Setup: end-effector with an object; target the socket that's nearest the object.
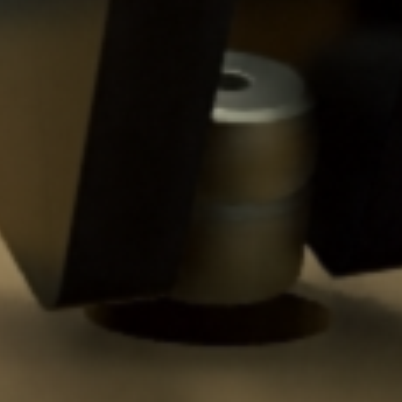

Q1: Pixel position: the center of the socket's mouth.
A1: [207, 312]
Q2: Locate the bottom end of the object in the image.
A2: [204, 265]
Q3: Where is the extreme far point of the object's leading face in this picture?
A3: [208, 224]
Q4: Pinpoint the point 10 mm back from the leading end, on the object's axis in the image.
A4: [224, 96]
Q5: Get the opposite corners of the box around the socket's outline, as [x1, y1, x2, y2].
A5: [82, 282, 334, 346]
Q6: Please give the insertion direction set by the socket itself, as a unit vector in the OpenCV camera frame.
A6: [0.00, 0.95, 0.32]
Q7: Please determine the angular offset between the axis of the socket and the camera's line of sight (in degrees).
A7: 75.4°
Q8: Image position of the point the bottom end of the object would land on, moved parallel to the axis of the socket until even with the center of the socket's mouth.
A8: [202, 314]
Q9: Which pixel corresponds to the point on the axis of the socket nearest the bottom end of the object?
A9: [210, 263]
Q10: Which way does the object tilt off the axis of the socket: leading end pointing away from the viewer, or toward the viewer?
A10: away
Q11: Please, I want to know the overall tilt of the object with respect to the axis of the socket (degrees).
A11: 12.5°
